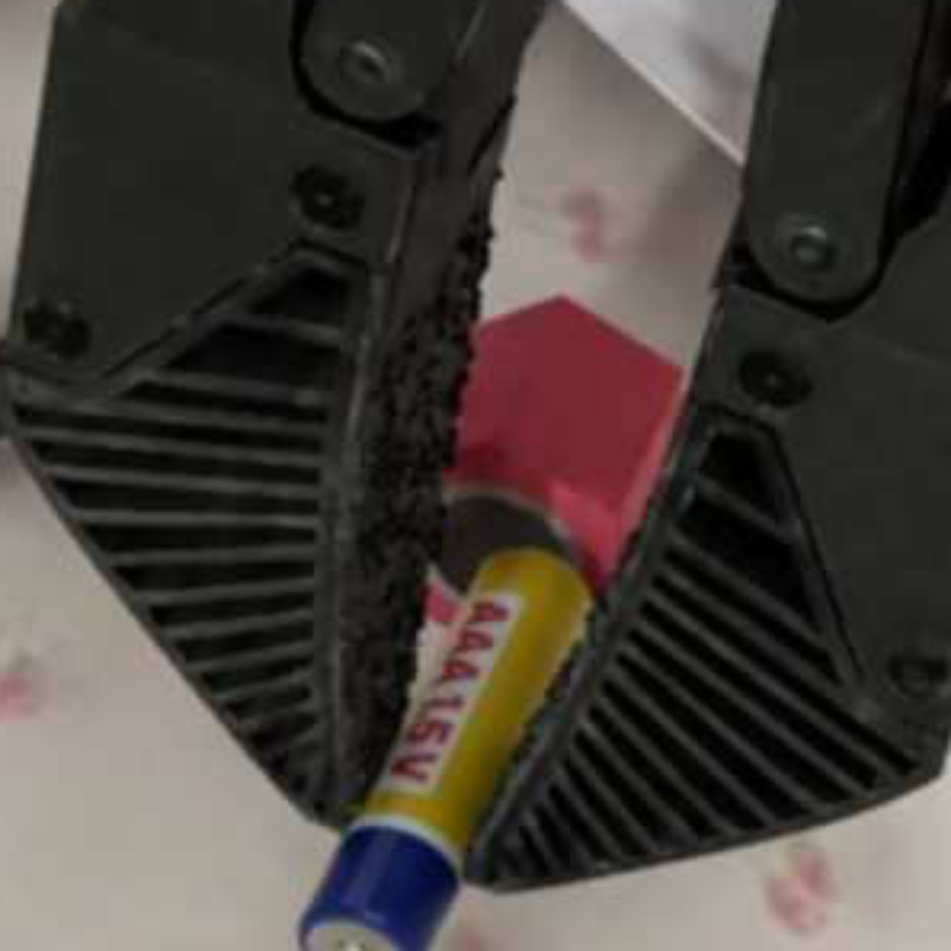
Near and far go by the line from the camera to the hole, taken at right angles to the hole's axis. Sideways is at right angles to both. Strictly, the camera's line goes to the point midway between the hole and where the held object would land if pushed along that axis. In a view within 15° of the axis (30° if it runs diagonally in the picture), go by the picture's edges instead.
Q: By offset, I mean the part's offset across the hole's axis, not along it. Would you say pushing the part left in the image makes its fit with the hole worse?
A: No
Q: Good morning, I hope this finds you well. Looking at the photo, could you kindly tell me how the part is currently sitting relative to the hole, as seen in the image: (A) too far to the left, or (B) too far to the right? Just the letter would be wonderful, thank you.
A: B
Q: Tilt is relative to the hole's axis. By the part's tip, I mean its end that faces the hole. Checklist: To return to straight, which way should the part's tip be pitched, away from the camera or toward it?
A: The tip should be pitched 3° away from the camera.
